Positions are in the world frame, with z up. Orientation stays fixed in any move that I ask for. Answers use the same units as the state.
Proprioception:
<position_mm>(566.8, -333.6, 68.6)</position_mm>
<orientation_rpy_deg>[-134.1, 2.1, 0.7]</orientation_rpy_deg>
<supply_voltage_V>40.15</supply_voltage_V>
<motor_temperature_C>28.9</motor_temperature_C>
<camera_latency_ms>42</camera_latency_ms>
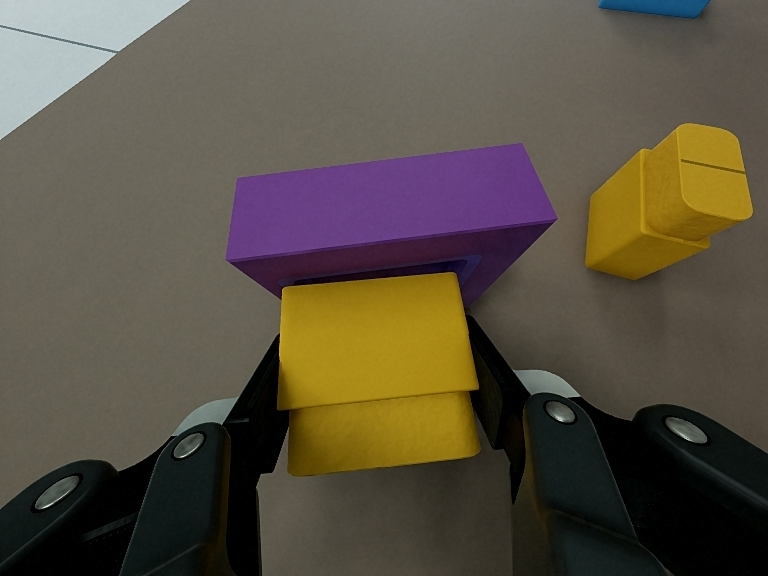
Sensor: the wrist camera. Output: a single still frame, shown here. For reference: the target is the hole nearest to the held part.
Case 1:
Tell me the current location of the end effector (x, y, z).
(566.8, -333.6, 68.6)
